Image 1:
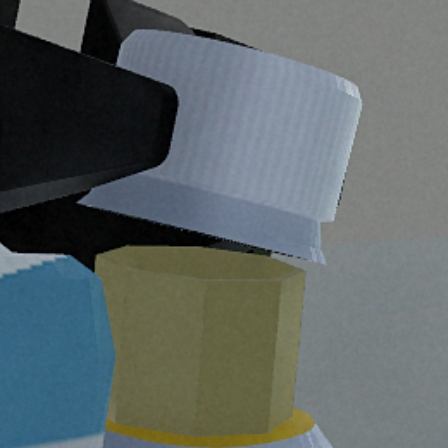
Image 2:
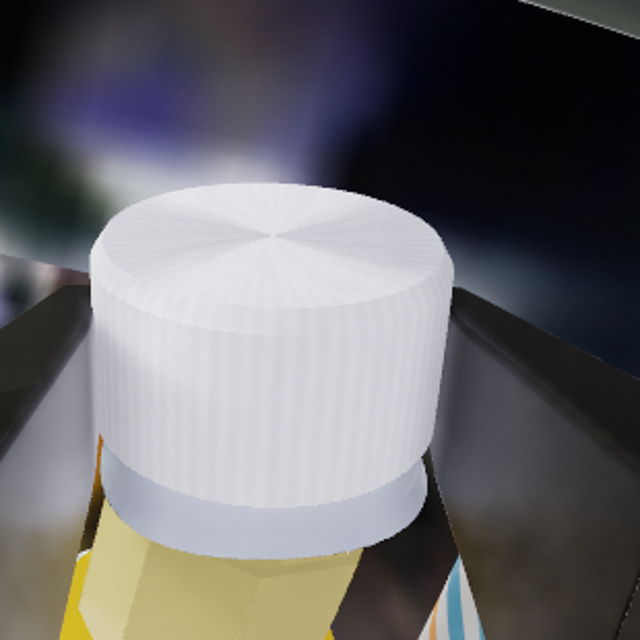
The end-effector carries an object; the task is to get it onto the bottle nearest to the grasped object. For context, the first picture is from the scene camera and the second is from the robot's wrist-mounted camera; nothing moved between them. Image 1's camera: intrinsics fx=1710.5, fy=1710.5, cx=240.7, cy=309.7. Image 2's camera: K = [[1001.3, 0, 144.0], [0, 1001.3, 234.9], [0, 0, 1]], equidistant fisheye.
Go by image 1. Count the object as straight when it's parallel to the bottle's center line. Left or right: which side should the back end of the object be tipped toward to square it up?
Left

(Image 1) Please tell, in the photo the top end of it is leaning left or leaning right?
right

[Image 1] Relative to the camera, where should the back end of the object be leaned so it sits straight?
Toward the camera

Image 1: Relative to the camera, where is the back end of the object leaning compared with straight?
Away from the camera

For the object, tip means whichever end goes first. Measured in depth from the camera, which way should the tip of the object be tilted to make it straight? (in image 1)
Away from the camera
